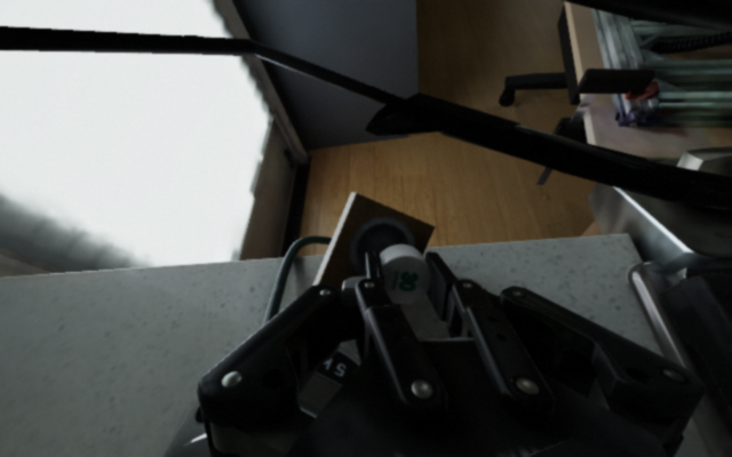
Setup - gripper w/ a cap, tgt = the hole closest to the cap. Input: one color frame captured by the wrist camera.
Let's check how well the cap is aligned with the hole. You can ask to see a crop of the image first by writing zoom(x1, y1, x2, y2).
zoom(310, 200, 470, 360)
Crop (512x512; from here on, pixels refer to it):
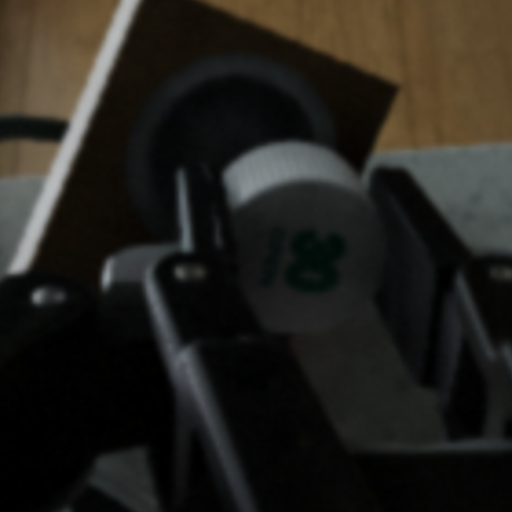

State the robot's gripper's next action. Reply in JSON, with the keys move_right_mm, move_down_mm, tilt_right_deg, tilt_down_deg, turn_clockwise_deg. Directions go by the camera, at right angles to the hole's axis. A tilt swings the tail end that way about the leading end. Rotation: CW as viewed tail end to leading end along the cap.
{"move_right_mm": -9.0, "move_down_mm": -9.9, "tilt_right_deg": 8, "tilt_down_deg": -10, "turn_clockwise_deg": 0}

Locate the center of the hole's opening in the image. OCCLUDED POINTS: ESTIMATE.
[233, 161]

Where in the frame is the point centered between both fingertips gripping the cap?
[286, 217]

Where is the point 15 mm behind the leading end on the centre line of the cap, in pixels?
[300, 257]

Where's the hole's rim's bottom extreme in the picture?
[232, 246]

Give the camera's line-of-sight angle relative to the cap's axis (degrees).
28°

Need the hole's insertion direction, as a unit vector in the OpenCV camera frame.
[-0.18, -0.14, 0.97]

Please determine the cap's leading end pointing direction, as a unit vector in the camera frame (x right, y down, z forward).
[-0.04, -0.32, 0.95]

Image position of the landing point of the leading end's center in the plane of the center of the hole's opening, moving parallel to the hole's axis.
[279, 211]

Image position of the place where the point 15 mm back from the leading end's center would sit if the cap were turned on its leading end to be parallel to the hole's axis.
[313, 242]

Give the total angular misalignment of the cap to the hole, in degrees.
13°
